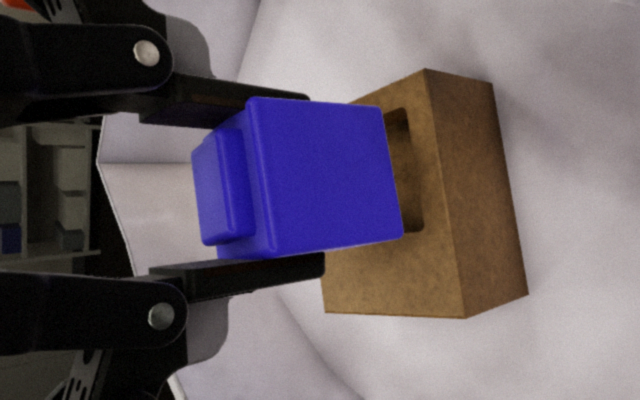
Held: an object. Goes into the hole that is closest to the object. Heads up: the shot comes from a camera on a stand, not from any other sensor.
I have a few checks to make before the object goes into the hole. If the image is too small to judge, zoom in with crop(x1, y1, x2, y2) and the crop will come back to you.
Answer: crop(140, 0, 520, 380)
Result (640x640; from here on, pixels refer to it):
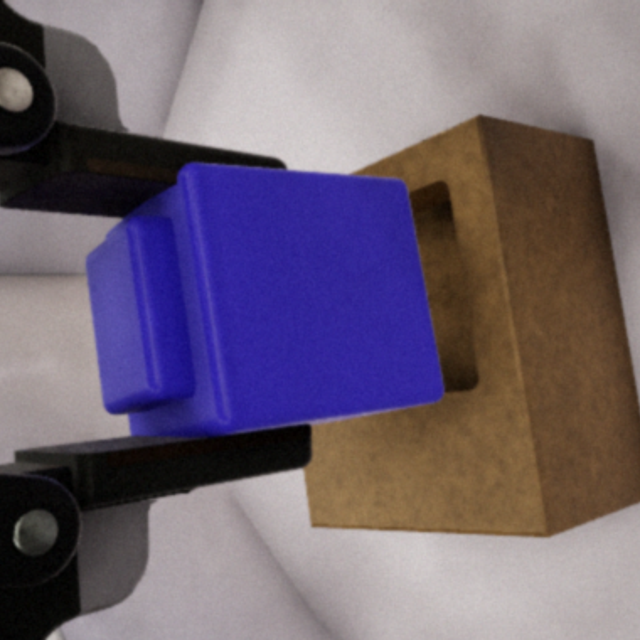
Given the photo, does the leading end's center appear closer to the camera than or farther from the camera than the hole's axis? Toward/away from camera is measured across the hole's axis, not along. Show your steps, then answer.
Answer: Leading end at (367, 308), hole at (393, 300)
Gap along the axis ≈ 11.9 mm
Pushed straight in, it lands at (413, 306)
Its miss has a component of 19.3 px closer to the camera
Scale that way ≈ 4.08 px/mm
Offset = 19.3 / 4.08 = 4.7 mm
Answer: closer
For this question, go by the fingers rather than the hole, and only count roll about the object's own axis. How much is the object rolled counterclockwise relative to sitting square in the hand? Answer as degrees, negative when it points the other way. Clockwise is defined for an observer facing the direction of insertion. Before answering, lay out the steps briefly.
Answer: Across its leading end, its midline runs from (349, 208) to (385, 412)
Square in the fingers, that would run from (357, 205) to (377, 412)
So it's rolled about 7° counterclockwise
Answer: 7
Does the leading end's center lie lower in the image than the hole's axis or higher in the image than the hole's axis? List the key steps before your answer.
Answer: Leading end at (367, 308), hole at (393, 300)
Gap along the axis ≈ 11.9 mm
Pushed straight in, it lands at (413, 306)
Its miss has a component of 7.5 px down in the image
Scale that way ≈ 5.44 px/mm
Offset = 7.5 / 5.44 = 1.4 mm
Answer: lower
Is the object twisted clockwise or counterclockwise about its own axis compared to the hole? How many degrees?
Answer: 3° counterclockwise
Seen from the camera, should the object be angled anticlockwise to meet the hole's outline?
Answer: No
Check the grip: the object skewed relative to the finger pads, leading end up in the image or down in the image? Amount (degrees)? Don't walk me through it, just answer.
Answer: 1° up
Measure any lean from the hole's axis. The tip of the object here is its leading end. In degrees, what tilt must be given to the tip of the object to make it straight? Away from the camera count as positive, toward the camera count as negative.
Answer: +6°
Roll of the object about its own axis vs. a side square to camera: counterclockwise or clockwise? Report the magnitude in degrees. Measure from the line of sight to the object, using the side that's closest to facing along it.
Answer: 11° counterclockwise
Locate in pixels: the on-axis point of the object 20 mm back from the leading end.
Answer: (269, 313)
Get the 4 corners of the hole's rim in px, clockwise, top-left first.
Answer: (322, 226), (447, 177), (480, 388), (347, 405)
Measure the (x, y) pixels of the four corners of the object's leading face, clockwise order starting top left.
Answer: (299, 235), (410, 175), (451, 399), (330, 422)
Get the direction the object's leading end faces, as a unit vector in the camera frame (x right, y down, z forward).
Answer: [0.82, -0.06, 0.57]
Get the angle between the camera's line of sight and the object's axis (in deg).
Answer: 50
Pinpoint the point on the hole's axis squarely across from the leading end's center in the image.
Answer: (347, 301)
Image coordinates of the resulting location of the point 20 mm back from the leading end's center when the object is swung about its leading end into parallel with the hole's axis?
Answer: (276, 311)
